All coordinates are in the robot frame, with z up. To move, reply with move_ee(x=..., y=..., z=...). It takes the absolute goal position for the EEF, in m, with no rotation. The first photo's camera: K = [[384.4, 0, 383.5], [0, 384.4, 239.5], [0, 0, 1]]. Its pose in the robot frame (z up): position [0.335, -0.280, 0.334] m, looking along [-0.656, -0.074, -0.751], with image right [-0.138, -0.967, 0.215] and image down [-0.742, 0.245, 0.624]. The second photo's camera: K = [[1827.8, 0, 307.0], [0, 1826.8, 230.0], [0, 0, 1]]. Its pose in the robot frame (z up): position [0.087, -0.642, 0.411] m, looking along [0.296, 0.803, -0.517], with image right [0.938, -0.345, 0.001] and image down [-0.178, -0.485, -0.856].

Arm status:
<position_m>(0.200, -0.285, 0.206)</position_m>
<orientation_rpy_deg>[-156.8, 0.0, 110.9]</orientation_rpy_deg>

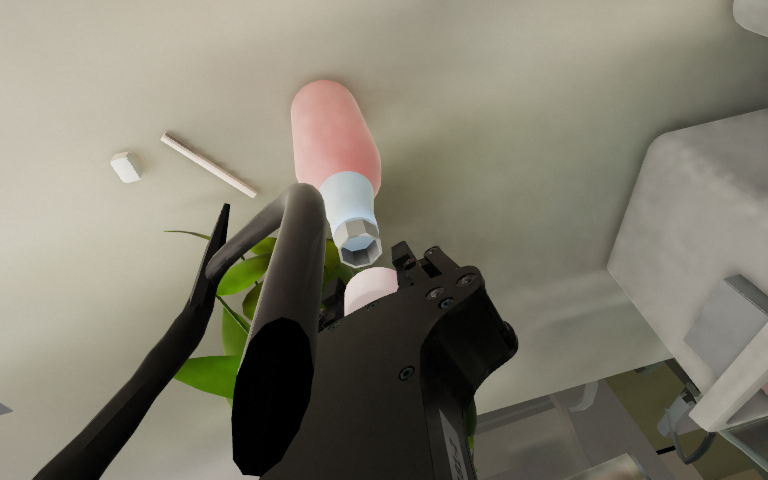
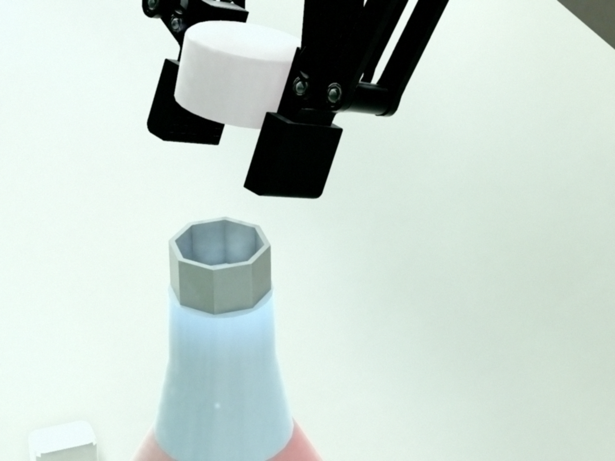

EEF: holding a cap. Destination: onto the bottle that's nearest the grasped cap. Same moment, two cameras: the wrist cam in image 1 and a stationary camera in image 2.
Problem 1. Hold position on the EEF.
move_ee(x=0.200, y=-0.285, z=0.206)
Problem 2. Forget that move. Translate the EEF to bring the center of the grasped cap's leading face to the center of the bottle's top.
move_ee(x=0.195, y=-0.283, z=0.169)
